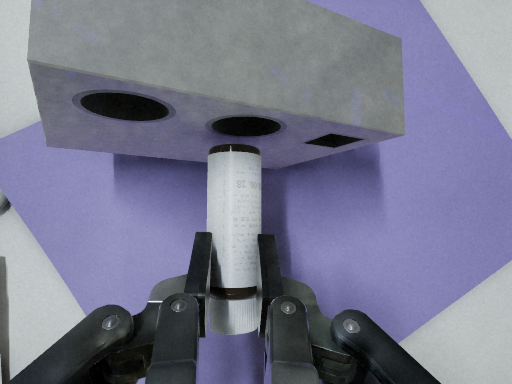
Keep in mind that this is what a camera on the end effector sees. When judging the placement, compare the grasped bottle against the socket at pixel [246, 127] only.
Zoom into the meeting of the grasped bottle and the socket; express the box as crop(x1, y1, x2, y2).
crop(90, 100, 370, 380)
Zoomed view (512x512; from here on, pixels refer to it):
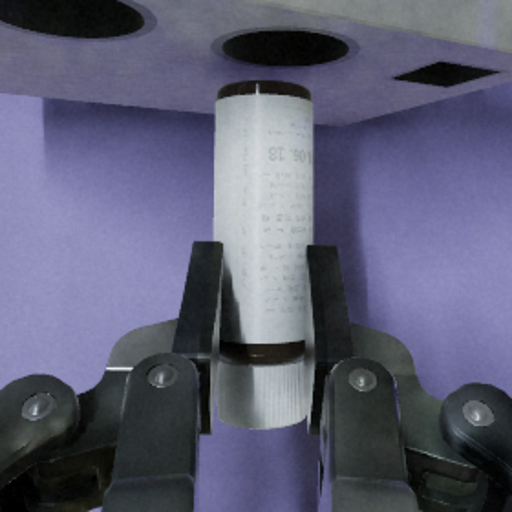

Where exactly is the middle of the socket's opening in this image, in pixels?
(285,50)

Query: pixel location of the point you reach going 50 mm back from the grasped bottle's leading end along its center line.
(263,295)

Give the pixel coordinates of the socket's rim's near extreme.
(286,30)

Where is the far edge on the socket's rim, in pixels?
(284,66)

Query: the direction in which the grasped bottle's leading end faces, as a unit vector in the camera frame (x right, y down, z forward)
[0.00, -0.99, 0.10]

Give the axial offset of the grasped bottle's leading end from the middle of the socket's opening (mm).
6 mm

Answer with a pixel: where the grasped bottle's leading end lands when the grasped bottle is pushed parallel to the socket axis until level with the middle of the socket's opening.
(264,67)

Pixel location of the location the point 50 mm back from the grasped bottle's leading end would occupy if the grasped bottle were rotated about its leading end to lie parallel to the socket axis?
(262,295)

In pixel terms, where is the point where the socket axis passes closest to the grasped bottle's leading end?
(285,74)

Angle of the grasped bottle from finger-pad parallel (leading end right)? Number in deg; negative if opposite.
-2

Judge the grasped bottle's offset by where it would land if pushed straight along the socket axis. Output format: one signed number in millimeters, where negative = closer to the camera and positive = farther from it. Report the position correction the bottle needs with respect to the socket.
-16

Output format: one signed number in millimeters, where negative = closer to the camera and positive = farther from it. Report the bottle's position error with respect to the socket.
16

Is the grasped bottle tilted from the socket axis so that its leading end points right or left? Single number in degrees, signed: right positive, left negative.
0
